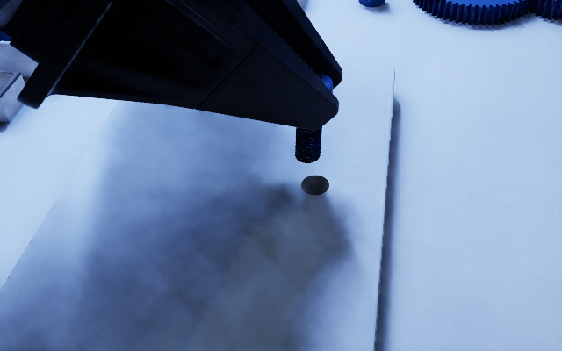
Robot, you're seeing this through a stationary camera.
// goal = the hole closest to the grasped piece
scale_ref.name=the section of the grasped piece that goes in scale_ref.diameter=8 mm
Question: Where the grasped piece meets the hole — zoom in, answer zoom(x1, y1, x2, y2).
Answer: zoom(250, 130, 360, 240)
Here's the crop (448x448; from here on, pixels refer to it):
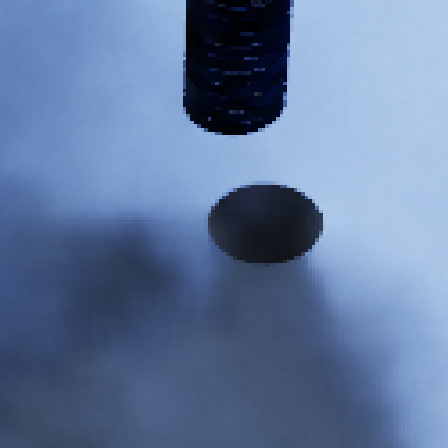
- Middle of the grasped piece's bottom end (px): (233, 104)
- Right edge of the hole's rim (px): (322, 222)
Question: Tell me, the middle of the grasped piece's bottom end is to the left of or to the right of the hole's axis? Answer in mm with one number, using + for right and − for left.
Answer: -2.4
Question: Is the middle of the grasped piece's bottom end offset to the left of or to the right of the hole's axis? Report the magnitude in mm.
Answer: 2.4 mm left
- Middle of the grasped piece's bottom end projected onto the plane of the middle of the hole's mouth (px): (234, 182)
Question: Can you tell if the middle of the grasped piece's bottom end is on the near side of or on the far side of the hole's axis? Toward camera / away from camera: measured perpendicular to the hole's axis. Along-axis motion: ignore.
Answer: Far side
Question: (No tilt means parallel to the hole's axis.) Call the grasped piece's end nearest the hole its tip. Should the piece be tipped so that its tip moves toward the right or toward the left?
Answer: Its tip should move toward the right.
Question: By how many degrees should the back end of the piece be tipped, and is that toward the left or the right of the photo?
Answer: 3°, toward the left.
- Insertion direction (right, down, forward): [0.04, 0.72, 0.69]
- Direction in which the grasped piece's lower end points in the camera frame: [-0.01, 0.72, 0.69]
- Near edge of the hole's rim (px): (266, 262)
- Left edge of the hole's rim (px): (208, 222)
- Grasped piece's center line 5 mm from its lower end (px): (236, 56)
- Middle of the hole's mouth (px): (265, 222)
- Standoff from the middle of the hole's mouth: 8.6 mm
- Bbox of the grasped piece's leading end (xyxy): [182, 70, 285, 138]
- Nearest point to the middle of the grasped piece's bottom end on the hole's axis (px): (265, 143)
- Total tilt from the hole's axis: 3 deg
